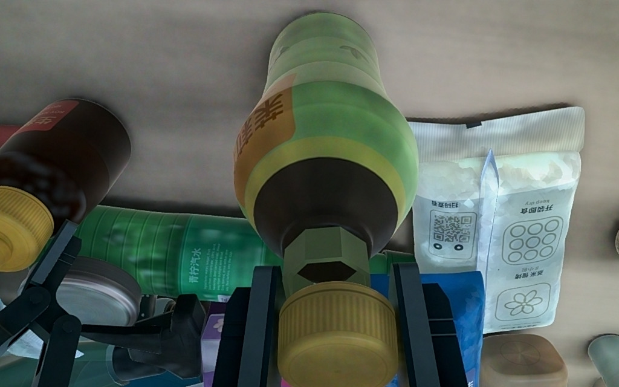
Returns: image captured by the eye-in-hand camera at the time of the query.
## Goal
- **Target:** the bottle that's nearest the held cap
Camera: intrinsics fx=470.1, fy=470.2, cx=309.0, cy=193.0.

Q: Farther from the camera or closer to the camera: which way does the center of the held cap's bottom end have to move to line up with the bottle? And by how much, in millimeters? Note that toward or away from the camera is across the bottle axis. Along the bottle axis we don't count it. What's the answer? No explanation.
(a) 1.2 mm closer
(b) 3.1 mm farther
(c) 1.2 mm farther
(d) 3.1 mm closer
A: d

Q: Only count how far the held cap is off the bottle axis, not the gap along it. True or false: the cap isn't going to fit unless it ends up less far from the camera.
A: True

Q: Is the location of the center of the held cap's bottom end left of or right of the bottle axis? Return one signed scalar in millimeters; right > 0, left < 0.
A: +2.3
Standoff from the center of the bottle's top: 7.0 mm
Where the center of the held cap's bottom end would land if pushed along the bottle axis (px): (335, 297)
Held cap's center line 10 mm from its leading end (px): (337, 348)
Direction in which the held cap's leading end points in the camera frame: [0.03, -0.63, 0.77]
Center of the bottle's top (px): (327, 290)
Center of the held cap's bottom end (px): (336, 316)
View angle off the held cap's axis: 54°
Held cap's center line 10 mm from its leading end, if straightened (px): (338, 347)
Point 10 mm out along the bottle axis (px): (328, 317)

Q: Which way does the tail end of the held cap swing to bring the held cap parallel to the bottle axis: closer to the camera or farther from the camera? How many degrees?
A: 4° closer

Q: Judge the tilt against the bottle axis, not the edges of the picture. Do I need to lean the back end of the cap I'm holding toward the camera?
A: Yes.
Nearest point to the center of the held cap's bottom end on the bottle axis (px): (328, 309)
